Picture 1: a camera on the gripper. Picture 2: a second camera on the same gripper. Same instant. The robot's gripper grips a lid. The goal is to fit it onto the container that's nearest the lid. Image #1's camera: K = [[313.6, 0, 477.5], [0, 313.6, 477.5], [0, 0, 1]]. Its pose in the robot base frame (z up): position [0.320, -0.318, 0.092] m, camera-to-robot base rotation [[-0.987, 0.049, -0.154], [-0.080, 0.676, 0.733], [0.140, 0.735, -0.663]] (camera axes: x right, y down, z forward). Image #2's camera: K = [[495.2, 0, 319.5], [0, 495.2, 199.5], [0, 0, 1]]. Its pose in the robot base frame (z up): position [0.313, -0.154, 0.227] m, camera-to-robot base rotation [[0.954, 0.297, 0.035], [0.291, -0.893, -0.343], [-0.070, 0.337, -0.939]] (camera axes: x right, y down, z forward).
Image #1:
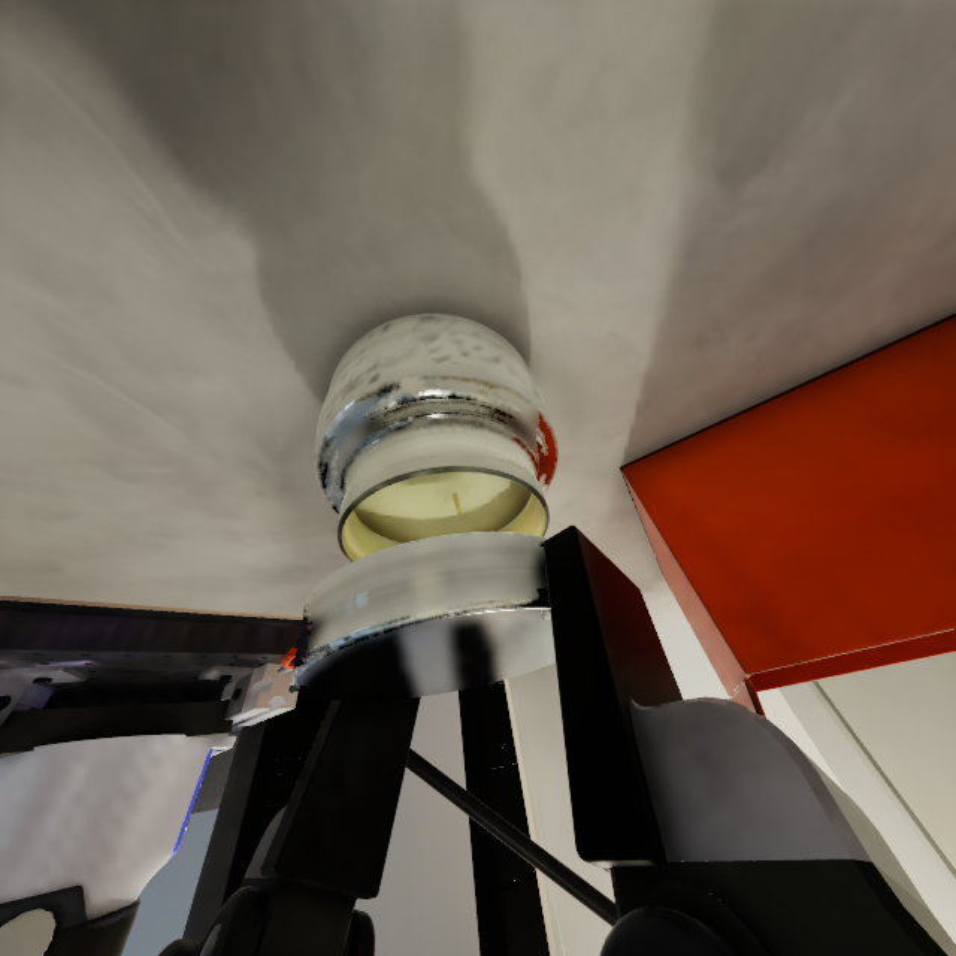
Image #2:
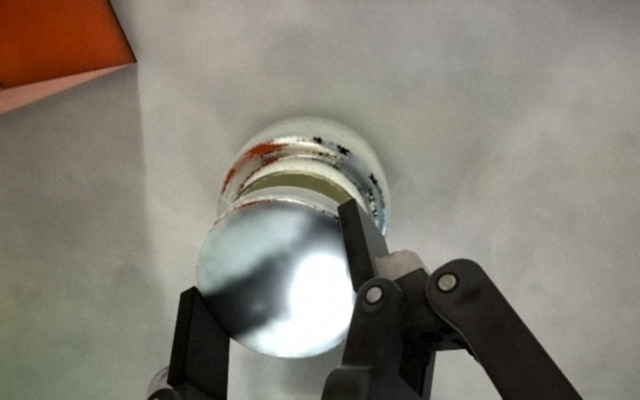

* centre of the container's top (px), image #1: (448, 540)
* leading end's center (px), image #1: (453, 604)
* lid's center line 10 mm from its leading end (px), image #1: (458, 650)
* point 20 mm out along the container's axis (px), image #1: (455, 612)
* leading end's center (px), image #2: (289, 266)
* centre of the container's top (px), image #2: (295, 239)
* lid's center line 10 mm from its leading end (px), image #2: (284, 279)
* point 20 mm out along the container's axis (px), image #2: (289, 262)
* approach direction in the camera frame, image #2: [0.07, -0.34, 0.94]
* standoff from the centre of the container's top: 18.9 mm
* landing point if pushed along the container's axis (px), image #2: (295, 245)
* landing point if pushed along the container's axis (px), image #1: (447, 536)

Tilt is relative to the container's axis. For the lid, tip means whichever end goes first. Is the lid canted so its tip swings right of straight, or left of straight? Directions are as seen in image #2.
Right

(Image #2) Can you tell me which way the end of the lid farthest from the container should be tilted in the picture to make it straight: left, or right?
Right

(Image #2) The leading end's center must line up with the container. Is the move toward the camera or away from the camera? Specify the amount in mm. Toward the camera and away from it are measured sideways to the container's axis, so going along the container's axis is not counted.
2.4 mm toward
